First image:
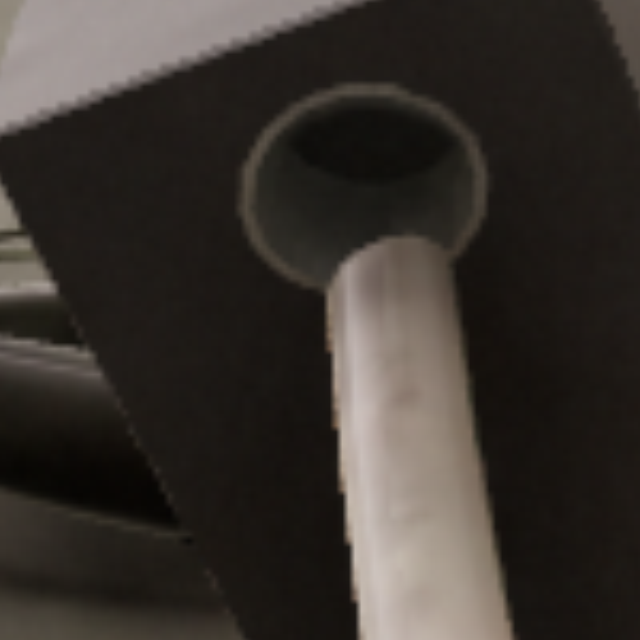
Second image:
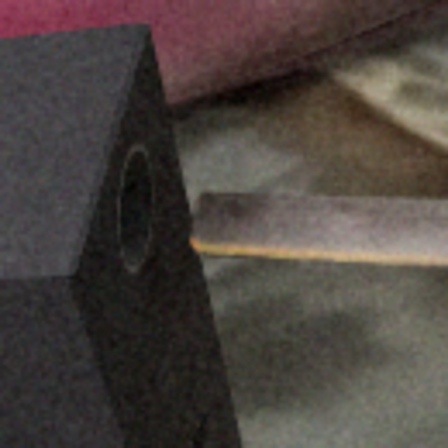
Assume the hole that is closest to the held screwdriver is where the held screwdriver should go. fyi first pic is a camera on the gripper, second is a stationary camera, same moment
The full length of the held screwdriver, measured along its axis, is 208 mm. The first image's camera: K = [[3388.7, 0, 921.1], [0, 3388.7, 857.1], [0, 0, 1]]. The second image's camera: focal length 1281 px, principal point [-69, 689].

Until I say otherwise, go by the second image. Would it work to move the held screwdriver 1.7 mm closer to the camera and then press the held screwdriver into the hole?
Not yet. Swing the held screwdriver's rear end 5° up in the image and 10° closer to the camera, pivoting on its leading end. Then make that move, and push it straight in.
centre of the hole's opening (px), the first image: [364, 193]
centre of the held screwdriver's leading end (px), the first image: [388, 274]
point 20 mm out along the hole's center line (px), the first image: [337, 424]
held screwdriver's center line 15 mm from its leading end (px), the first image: [425, 506]
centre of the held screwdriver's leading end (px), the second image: [190, 223]
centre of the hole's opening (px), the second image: [136, 209]
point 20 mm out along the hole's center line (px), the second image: [413, 195]
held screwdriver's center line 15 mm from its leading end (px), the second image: [395, 232]
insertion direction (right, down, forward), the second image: [-0.90, -0.11, 0.42]
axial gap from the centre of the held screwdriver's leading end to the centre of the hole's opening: 3.8 mm
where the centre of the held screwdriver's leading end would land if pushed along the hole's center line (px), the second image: [142, 225]
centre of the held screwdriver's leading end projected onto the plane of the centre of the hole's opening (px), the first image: [392, 234]
